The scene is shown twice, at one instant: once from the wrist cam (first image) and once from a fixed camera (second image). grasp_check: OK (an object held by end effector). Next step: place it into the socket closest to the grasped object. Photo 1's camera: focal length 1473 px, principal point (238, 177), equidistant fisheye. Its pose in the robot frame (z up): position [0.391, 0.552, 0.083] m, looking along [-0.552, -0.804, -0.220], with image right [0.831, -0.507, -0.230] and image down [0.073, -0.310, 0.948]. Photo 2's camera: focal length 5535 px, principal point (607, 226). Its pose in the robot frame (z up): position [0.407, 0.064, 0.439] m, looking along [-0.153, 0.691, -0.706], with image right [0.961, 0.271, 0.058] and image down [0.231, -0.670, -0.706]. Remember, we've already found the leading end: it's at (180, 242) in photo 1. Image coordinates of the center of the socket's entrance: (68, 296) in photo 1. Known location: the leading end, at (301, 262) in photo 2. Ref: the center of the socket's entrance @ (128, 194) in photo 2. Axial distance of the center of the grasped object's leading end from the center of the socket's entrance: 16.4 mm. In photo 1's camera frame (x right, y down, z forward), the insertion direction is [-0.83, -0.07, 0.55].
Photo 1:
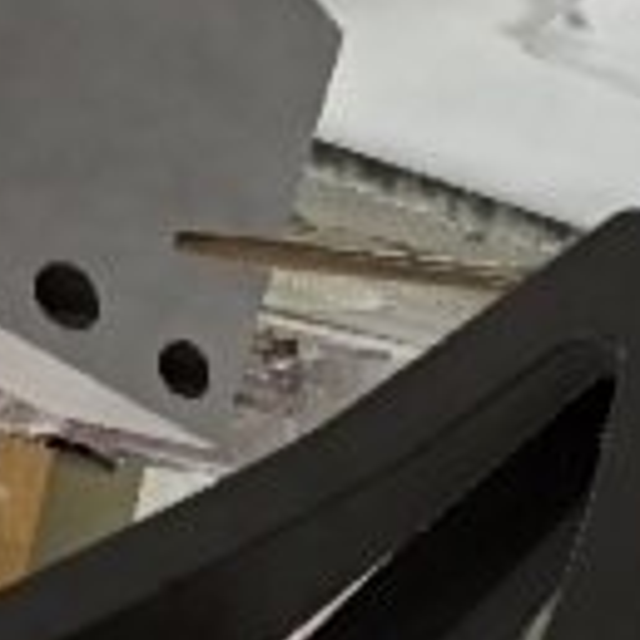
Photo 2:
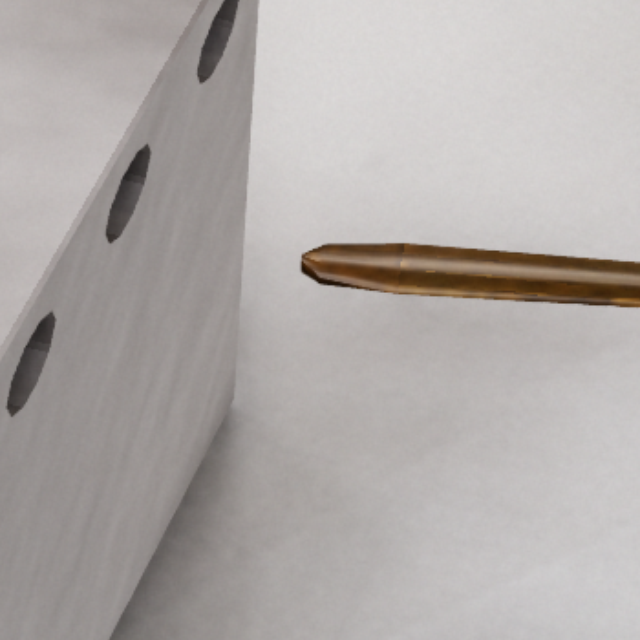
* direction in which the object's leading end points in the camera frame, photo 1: [-0.70, -0.05, 0.71]
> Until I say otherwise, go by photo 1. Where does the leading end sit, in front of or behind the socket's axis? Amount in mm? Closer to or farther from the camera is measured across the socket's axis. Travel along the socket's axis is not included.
in front, 2.2 mm
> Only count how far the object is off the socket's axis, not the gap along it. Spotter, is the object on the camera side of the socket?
Yes
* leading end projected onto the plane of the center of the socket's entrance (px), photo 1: (65, 228)
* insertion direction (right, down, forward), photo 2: [-0.96, -0.23, 0.15]
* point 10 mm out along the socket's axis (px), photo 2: (227, 218)
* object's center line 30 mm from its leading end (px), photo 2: (610, 282)
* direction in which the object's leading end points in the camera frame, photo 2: [-1.00, -0.06, 0.04]
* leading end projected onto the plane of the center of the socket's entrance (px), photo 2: (140, 223)
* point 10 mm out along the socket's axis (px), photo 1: (135, 307)
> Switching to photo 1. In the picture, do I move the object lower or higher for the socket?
Move it lower in the picture.
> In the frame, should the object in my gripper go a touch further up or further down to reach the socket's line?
down
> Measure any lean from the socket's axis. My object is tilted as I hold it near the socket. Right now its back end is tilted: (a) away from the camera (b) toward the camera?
b
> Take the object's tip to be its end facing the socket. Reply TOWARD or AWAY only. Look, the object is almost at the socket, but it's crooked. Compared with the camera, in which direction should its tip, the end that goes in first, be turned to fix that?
TOWARD
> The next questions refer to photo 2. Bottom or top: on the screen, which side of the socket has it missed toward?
bottom
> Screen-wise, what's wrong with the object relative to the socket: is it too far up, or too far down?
It's too far down on the screen.
